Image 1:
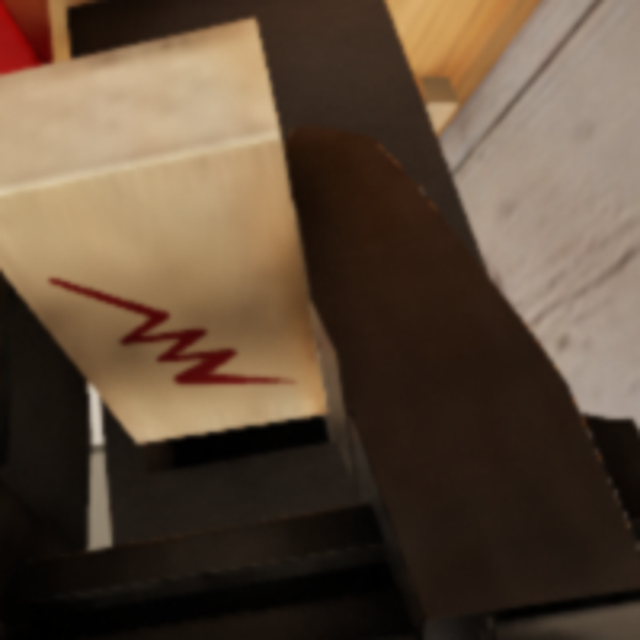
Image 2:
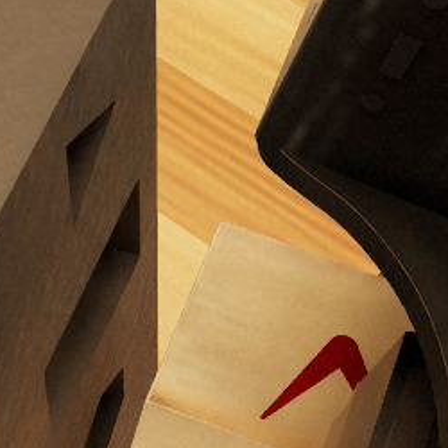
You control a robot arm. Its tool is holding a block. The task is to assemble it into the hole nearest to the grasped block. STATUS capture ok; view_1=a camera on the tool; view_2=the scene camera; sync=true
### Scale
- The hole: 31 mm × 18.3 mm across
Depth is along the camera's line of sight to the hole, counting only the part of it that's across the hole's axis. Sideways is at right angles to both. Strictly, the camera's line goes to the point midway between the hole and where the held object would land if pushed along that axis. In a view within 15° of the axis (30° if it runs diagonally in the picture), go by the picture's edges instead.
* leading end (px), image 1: [225, 382]
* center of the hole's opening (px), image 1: [232, 400]
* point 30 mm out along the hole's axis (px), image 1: [206, 340]
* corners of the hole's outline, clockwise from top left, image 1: [134, 365], [313, 331], [339, 440], [147, 474]
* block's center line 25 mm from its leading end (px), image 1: [193, 303]
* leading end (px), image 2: [172, 336]
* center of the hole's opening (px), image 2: [95, 310]
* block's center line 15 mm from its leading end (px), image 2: [286, 378]
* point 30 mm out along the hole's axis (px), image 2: [323, 384]
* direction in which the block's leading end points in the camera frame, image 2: [-0.91, -0.35, 0.21]
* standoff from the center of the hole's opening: 10.5 mm
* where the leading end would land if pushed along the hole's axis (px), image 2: [95, 311]
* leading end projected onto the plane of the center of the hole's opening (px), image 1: [233, 400]

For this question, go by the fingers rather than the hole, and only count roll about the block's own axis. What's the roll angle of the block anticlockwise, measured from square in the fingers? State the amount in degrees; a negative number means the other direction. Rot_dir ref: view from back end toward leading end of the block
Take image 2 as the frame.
-2

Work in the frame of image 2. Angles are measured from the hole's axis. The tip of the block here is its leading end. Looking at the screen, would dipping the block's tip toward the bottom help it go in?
Yes

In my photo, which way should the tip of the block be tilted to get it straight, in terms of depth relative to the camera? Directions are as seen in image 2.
Away from the camera

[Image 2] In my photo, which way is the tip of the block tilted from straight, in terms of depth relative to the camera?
Toward the camera
